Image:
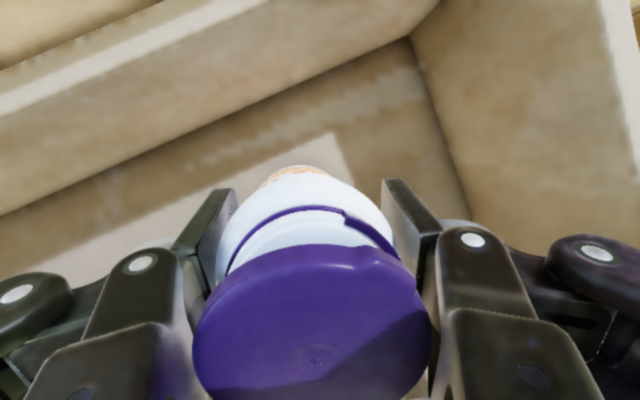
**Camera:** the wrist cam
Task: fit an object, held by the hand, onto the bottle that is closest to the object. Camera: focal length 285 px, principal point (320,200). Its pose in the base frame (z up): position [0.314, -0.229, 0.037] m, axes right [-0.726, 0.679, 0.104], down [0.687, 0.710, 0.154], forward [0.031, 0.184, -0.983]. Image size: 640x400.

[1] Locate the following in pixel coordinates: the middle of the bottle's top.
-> (316,311)

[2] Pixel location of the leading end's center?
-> (316,335)

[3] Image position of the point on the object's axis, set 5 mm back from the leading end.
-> (318,361)

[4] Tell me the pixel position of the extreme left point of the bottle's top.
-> (226,328)

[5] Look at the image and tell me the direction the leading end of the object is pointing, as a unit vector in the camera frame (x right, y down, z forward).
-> [-0.07, -0.41, 0.91]

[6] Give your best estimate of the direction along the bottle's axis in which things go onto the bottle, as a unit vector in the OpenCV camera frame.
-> [-0.10, -0.15, 0.98]

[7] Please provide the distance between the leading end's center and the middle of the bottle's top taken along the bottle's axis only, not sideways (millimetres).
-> 8 mm

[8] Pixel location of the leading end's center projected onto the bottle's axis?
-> (320,334)

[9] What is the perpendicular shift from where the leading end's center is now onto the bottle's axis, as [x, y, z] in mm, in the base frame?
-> [-0.5, 0.4, 0.0]

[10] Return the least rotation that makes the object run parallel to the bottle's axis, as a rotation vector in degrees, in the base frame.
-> [10, -12, 0]

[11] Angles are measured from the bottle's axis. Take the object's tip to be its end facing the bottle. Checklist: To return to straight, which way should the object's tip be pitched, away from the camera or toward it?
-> The tip should be pitched 15° away from the camera.

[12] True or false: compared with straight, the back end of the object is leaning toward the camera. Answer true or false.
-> false

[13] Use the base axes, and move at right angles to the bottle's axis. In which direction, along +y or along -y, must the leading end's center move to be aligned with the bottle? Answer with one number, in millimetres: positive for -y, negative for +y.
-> 0

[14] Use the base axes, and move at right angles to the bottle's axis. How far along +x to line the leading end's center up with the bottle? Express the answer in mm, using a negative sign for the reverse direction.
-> -1
